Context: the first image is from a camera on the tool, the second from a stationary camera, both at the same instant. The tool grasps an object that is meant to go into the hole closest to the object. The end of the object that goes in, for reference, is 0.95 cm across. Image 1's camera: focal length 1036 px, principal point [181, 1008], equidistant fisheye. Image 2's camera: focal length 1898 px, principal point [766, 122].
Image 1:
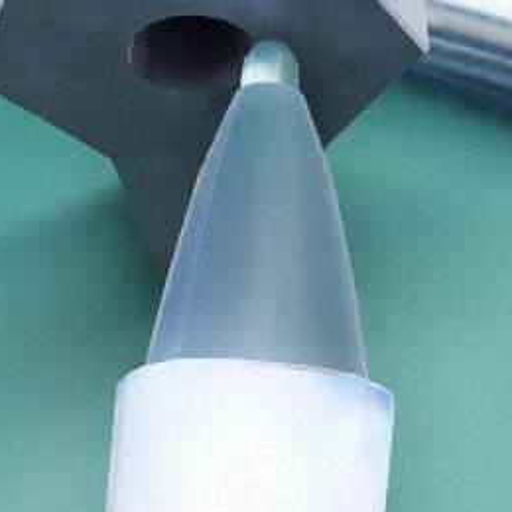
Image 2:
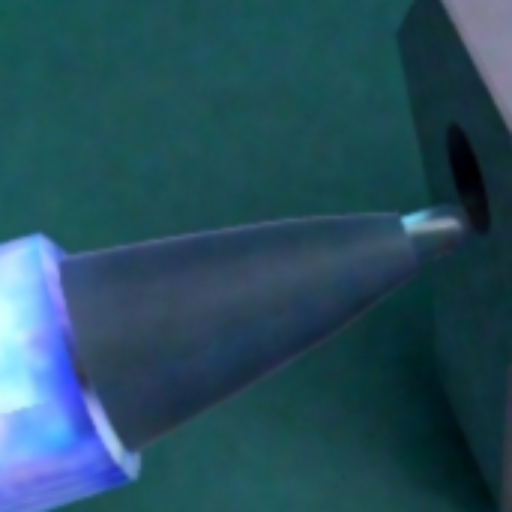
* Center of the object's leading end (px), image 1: [270, 47]
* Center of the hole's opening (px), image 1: [193, 55]
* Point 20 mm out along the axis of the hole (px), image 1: [186, 225]
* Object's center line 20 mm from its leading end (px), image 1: [269, 244]
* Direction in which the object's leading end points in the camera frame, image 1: [0.02, -0.94, -0.34]
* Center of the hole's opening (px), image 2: [467, 179]
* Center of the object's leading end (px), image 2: [468, 219]
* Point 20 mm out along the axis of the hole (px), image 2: [252, 241]
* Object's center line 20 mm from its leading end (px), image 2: [248, 306]
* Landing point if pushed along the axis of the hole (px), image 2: [495, 211]
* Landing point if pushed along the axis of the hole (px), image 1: [270, 27]

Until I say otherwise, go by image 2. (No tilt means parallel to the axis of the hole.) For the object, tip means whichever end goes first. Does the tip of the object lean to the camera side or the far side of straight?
It leans to the camera side, by 8°.

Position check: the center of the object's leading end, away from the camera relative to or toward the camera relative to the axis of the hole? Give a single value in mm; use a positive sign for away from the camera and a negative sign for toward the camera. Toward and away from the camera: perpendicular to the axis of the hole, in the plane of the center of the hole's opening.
-6.8

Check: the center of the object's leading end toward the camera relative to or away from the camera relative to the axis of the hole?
Toward

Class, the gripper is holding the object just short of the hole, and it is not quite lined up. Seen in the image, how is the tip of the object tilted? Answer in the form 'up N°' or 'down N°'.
up 5°

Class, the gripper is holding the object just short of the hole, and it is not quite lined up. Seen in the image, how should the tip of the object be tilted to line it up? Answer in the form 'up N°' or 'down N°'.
down 5°

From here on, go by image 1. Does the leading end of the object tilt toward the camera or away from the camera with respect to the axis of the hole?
Toward

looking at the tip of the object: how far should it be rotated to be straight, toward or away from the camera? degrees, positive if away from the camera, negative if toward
+10°

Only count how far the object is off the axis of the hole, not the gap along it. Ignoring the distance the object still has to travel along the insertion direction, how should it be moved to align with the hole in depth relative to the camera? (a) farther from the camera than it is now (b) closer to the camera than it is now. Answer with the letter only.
a
